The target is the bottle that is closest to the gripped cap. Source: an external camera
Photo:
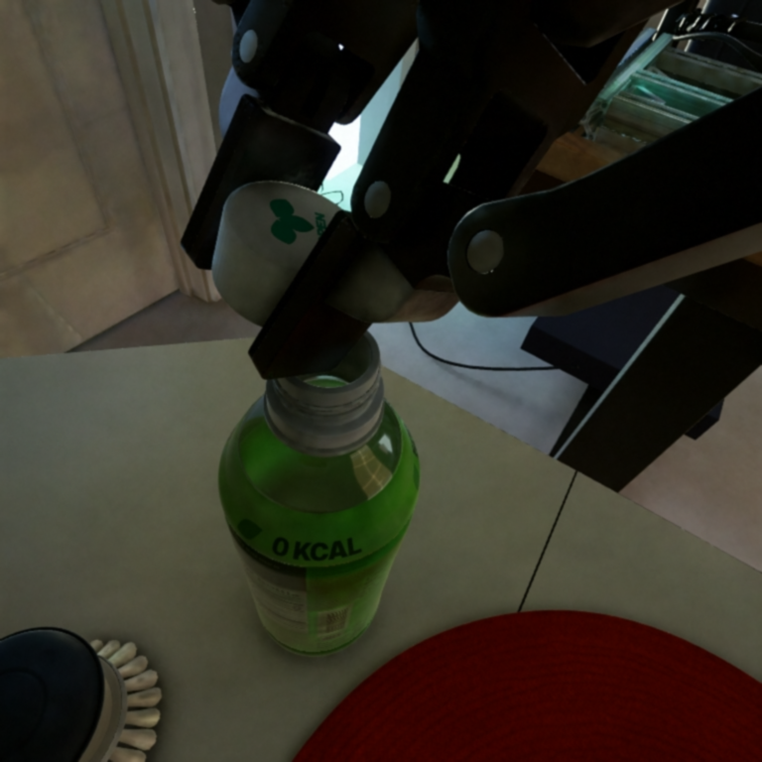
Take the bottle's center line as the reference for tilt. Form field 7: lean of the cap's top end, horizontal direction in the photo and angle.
Right, 16.9°
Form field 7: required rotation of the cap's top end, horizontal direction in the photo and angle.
Left, 16.9°
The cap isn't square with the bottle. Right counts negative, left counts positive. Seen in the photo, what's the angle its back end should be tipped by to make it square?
16.9°
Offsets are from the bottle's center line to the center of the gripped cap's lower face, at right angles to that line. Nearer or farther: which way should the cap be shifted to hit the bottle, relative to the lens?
Nearer
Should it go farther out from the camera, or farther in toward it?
Farther in toward the camera, 8.7 mm.
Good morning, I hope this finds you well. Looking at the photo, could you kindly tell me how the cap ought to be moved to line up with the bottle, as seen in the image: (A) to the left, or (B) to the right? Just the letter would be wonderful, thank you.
B
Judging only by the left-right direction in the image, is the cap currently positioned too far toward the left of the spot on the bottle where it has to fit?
Yes
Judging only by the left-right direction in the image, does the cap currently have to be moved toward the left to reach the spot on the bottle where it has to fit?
No
